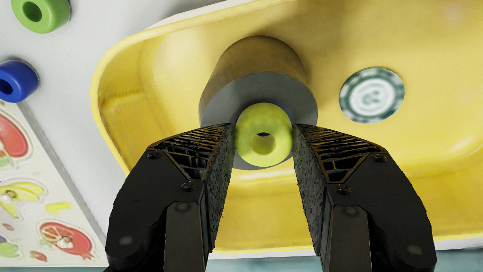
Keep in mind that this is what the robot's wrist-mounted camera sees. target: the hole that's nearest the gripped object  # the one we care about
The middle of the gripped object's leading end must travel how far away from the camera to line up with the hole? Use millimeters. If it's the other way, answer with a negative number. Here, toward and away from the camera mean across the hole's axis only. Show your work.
Leading end at (263, 125), hole at (260, 126)
Gap along the axis ≈ 8.2 mm
Pushed straight in, it lands at (259, 117)
Its miss has a component of 9.5 px toward the camera
Scale that way ≈ 1.47 px/mm
Offset = 9.5 / 1.47 = 6.5 mm
Final answer: 6.5

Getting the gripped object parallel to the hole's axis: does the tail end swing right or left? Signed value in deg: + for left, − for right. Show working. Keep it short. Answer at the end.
Leading end at (263, 125)
10 mm back along its center line: (263, 134)
If it were straight, that would be at (268, 137)
The difference has a component of 3.3 px left
At about 2.06 px/mm, that's 3.3 / 2.06 = 1.6 mm
Its tail end leans asin(1.6 / 10) = 9° that way, so its leading end points right
Final answer: -9

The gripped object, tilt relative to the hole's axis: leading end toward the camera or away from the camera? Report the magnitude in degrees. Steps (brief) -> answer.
Leading end at (263, 125)
10 mm back along its center line: (263, 134)
If it were straight, that would be at (268, 137)
The difference has a component of 3.7 px toward the camera
At about 1.57 px/mm, that's 3.7 / 1.57 = 2.4 mm
Its tail end leans asin(2.4 / 10) = 14° that way, so its leading end points away from the camera
Final answer: Away, 14°
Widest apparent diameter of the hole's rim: 55 px
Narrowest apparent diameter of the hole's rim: 43 px
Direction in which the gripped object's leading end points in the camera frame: [0.06, -0.46, 0.88]
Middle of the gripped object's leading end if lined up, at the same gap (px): (264, 135)
